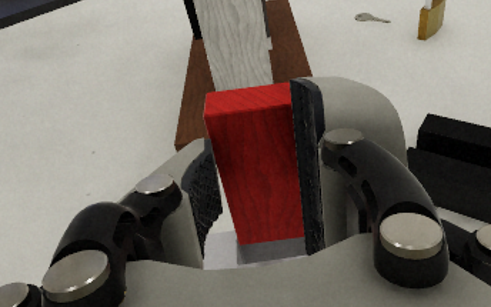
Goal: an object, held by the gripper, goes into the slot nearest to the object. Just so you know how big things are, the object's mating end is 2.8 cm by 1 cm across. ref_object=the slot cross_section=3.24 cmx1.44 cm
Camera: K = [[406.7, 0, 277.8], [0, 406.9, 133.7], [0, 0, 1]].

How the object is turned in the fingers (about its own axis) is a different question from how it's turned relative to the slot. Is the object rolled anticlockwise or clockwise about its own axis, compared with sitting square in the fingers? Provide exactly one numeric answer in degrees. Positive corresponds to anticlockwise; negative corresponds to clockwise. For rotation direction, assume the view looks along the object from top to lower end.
-1
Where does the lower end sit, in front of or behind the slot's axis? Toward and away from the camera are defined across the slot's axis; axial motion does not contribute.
In front
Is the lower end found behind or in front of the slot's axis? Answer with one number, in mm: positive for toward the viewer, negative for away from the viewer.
3
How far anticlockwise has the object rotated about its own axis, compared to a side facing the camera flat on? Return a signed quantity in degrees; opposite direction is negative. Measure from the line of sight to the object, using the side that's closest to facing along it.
-4
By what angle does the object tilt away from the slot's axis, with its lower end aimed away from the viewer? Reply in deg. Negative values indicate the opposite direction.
-1
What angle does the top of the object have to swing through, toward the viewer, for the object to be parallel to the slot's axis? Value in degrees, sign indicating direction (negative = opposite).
1
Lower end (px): (272,237)
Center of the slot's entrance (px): (273,245)
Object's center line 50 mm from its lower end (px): (255,142)
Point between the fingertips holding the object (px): (256,152)
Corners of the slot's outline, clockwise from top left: (236,237), (307,227), (312,254), (236,265)
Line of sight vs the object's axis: 39°
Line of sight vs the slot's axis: 37°
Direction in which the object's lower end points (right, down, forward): [0.11, 0.80, 0.60]
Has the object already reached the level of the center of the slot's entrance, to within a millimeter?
No
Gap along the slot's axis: 9 mm
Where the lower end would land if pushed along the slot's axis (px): (275,250)
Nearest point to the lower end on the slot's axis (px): (270,232)
